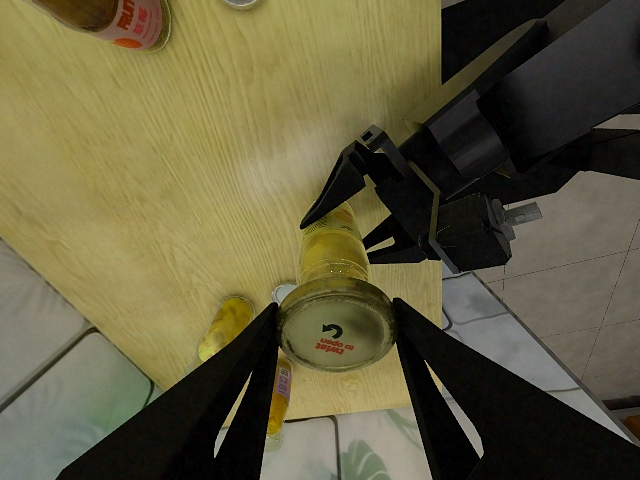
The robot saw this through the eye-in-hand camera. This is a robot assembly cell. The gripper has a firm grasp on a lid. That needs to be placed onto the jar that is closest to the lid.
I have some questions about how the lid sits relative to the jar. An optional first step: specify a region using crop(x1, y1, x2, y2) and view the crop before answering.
crop(230, 170, 490, 430)
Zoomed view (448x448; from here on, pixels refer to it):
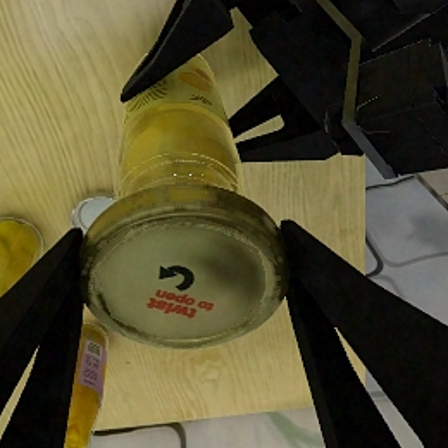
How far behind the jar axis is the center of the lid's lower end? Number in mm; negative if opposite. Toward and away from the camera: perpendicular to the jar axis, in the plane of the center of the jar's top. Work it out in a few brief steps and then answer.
Leading end at [181, 263], jar at [180, 228]
Gap along the axis ≈ 31.6 mm
Pushed straight on, it lands at [177, 190]
Its miss has a component of 38.0 px toward the viewer
Scale that way ≈ 2.14 px/mm
Offset = 38.0 / 2.14 = 17.8 mm
=> -17.8
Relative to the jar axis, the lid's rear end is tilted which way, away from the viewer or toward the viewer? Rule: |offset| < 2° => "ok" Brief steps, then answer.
Leading end at [181, 263]
10 mm back along its center line: [184, 294]
If it were straight, that would be at [183, 294]
The difference has a component of 0.0 px toward the viewer
At about 2.62 px/mm, that's 0.0 / 2.62 = 0.0 mm
Its rear end leans asin(0.0 / 10) = 0° that way
=> ok
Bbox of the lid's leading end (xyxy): [79, 181, 285, 326]
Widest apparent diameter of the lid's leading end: 205 px
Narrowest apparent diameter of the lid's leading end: 144 px
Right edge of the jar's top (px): [250, 224]
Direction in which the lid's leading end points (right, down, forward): [0.01, -0.48, 0.88]
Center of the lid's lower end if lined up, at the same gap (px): [185, 304]
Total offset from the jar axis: 17.8 mm
